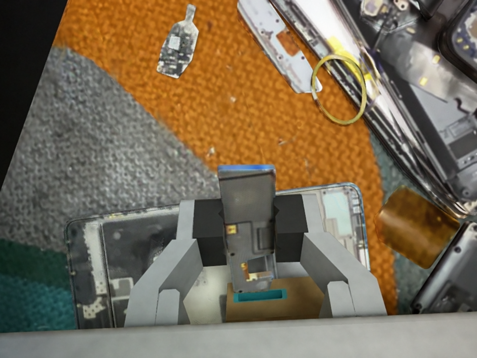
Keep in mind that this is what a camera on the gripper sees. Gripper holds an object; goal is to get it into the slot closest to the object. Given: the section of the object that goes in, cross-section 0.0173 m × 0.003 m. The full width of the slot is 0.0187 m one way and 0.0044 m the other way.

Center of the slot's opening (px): (260, 295)
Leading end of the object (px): (252, 290)
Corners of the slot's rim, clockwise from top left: (238, 293), (281, 289), (282, 298), (238, 301)
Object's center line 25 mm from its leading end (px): (250, 252)
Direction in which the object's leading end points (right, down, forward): [0.04, 0.77, 0.63]
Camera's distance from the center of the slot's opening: 17.0 cm
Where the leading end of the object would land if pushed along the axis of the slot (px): (253, 296)
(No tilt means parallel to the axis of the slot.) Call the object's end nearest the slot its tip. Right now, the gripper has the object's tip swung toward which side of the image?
Left
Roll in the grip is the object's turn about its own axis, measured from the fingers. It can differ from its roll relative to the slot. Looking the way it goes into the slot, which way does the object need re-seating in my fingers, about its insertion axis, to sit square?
Clockwise
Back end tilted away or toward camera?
toward
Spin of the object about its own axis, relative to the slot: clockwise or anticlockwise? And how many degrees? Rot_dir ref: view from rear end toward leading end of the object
Anticlockwise, 6.8°
